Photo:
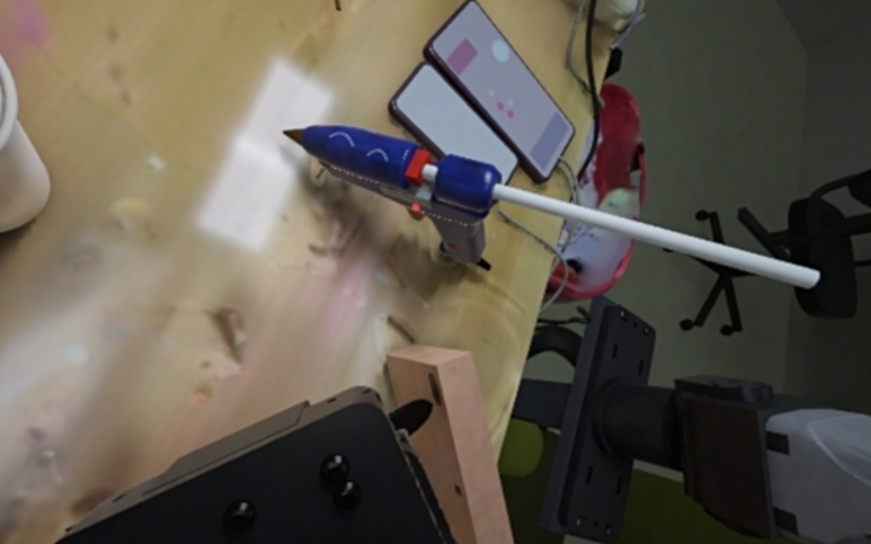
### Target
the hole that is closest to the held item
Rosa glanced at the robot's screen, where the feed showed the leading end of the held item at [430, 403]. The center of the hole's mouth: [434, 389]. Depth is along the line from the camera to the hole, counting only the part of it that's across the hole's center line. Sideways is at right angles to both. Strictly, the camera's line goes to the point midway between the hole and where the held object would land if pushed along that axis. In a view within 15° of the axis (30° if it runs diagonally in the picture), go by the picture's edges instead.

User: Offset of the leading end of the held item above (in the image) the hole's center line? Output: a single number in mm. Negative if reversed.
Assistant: -5.9

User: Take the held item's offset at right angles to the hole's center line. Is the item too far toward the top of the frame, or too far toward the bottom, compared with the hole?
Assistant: Too far toward the bottom

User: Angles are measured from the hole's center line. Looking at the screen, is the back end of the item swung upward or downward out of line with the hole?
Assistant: downward

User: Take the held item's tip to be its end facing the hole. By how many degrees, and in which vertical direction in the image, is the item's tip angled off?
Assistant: 9° up
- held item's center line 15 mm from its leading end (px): [407, 418]
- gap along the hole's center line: 4.7 mm
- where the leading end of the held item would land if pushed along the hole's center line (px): [438, 400]
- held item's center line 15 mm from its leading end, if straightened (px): [405, 414]
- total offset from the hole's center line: 6.1 mm
